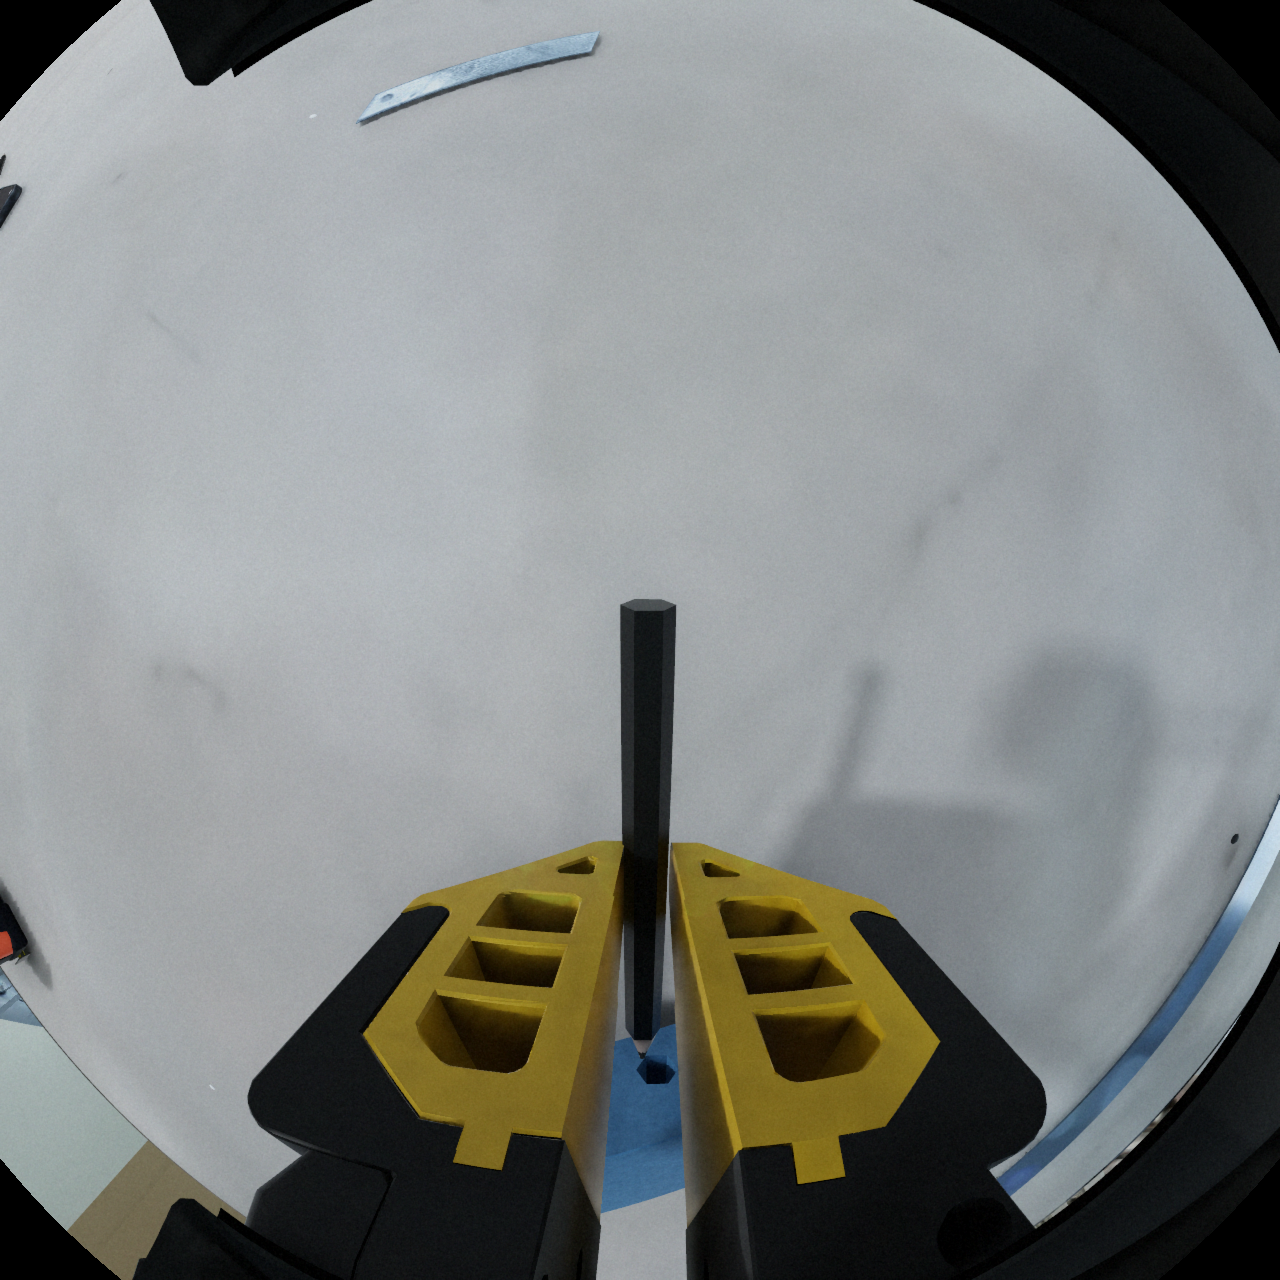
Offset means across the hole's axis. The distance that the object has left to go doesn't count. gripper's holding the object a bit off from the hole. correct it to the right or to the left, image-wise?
to the right

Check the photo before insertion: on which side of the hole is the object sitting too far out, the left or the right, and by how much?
The left, 3.6 mm

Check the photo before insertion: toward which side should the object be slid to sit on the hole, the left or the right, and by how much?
The right, 3.6 mm

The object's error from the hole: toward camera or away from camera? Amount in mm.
Toward camera, 2.3 mm.

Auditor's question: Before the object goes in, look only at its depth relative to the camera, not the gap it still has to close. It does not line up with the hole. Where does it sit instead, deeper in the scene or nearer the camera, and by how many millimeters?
Nearer the camera, 2.3 mm

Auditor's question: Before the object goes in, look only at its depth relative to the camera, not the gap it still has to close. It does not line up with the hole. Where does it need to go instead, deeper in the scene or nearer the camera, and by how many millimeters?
Deeper in the scene, 2.3 mm
